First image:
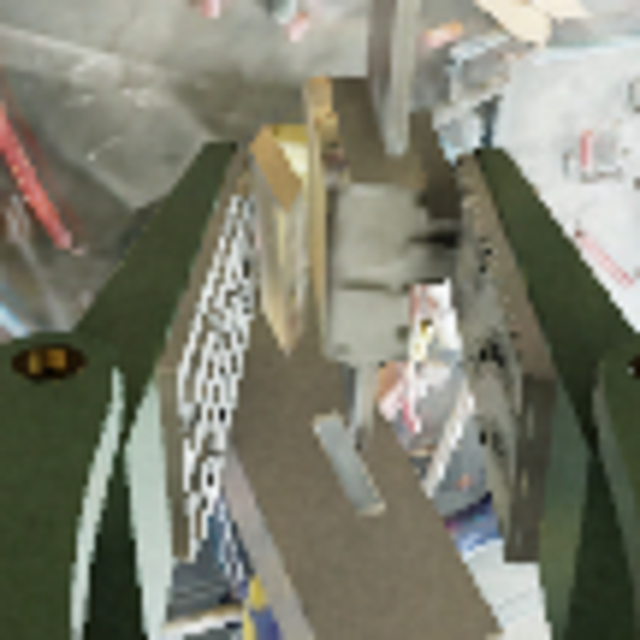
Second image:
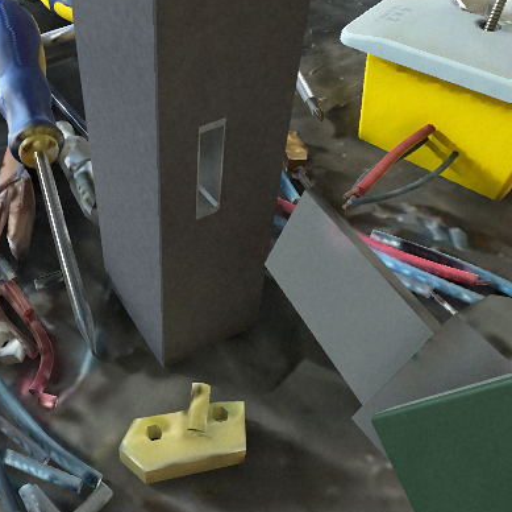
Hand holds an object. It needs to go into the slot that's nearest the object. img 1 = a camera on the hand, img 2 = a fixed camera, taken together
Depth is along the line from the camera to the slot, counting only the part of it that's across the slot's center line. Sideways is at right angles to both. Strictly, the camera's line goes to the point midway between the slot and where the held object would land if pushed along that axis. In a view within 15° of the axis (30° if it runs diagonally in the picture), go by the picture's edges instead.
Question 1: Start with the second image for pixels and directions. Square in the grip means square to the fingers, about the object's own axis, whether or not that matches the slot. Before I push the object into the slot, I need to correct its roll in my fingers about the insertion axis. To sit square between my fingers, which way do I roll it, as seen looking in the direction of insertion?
Clockwise
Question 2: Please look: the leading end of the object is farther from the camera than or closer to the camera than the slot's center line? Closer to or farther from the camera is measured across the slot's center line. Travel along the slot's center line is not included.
closer
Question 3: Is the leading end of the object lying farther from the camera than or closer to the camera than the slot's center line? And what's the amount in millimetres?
closer, 2.1 mm
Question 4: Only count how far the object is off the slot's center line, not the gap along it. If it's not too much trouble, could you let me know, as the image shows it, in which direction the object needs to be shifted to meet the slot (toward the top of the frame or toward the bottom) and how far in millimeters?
Toward the bottom of the frame, 2.9 mm
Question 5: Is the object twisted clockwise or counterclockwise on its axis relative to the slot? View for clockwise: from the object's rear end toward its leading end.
clockwise
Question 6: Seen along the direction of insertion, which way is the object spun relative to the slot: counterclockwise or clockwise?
It's spun clockwise.
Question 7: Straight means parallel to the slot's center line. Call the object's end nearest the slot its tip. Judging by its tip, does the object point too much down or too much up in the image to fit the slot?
up
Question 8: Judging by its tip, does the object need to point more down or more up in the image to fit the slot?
down
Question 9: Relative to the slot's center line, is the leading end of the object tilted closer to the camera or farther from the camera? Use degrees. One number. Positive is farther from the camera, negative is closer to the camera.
-3.2
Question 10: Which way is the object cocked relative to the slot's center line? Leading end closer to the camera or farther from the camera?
closer
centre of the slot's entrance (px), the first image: (347, 463)
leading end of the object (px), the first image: (353, 413)
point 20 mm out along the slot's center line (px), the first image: (351, 406)
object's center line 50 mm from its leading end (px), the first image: (368, 195)
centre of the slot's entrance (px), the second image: (209, 172)
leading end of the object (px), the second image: (286, 225)
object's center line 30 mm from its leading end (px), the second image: (406, 366)
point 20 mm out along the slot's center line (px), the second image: (269, 231)
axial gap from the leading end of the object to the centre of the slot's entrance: 22.8 mm
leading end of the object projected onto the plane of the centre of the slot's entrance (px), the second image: (215, 157)
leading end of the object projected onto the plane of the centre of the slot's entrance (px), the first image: (348, 478)
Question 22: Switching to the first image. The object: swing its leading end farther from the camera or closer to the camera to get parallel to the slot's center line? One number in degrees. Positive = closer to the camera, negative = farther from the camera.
-5.8
